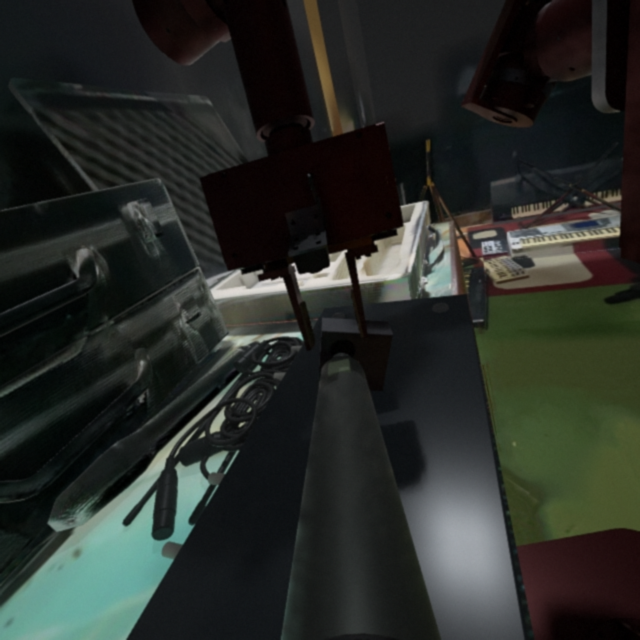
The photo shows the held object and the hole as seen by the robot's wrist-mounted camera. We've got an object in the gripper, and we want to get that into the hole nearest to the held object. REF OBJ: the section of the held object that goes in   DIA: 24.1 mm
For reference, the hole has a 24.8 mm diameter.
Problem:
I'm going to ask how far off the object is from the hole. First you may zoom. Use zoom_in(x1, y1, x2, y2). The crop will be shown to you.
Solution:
zoom_in(260, 340, 390, 470)
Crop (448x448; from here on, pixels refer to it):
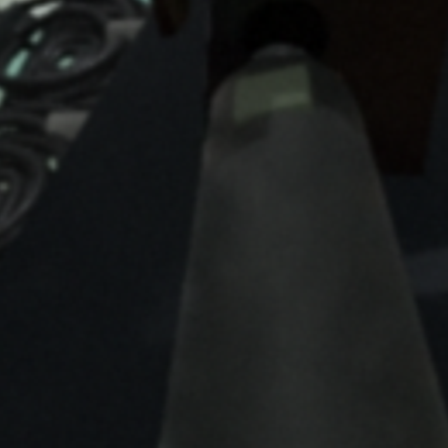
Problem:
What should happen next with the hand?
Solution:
Tilt the object's back end 15.5° farther from the camera, pivoting on its leading end. Move the object 1.9 mm right and 6.0 mm closer to the camera. Then guide it straight in.
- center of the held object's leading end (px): x=281, y=83
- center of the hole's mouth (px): x=284, y=37
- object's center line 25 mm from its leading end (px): x=283, y=117
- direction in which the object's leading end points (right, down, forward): [0.04, -0.20, 0.98]
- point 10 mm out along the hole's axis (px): x=286, y=57
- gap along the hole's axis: 13.3 mm
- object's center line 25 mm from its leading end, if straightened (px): x=286, y=141
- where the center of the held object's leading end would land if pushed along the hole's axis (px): x=279, y=56
